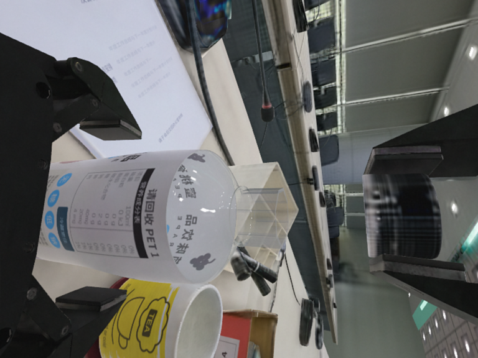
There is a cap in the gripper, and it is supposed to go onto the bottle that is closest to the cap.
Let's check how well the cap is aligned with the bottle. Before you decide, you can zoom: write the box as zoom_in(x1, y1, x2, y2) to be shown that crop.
zoom_in(240, 120, 470, 350)
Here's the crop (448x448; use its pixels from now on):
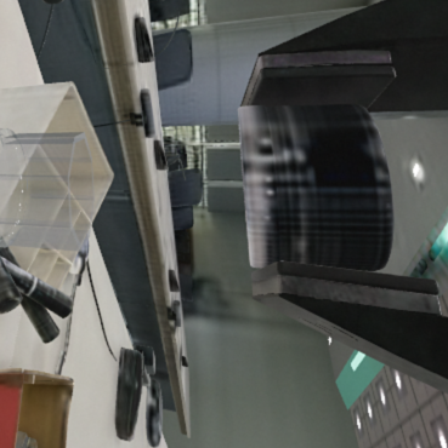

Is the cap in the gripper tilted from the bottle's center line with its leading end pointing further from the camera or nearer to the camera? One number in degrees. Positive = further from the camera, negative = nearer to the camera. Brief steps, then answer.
If it were straight, the cap would be seen about 95° from end-on
It's seen about 90° from end-on
Its tail end leans 95 - 90 = 5° nearer to the camera, so its leading end points further from the camera
Final answer: 5
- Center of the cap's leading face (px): (243, 185)
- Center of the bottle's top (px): (82, 189)
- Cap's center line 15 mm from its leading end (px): (334, 185)
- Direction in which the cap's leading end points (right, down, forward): [-0.89, 0.07, 0.46]
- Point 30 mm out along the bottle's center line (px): (234, 193)

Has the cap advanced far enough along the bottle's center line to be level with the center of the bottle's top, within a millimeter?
No
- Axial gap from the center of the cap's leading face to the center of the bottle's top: 32.0 mm
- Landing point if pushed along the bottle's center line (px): (86, 181)
